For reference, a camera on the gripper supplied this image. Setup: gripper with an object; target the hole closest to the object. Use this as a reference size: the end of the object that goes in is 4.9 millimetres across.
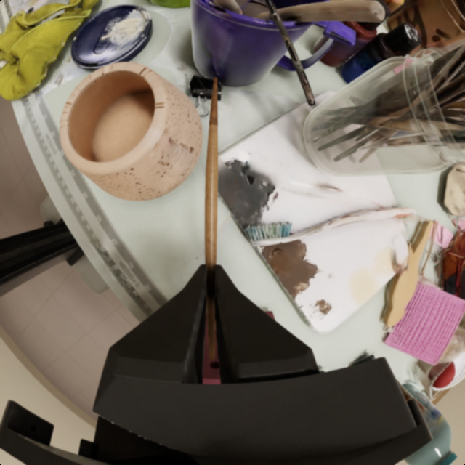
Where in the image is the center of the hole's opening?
(215, 365)
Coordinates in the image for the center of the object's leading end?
(212, 359)
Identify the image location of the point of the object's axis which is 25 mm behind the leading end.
(211, 326)
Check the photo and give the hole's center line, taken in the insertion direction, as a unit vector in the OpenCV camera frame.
[-0.02, 0.98, 0.17]
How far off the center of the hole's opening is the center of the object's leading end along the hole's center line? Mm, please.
5.1 mm
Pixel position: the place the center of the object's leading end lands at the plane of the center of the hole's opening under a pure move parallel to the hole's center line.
(212, 365)
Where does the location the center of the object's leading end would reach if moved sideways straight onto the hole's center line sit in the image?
(215, 359)
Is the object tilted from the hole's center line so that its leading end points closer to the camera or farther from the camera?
closer
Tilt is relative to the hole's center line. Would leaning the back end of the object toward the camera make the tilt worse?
No
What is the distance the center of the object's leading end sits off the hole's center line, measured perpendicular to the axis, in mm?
1.8
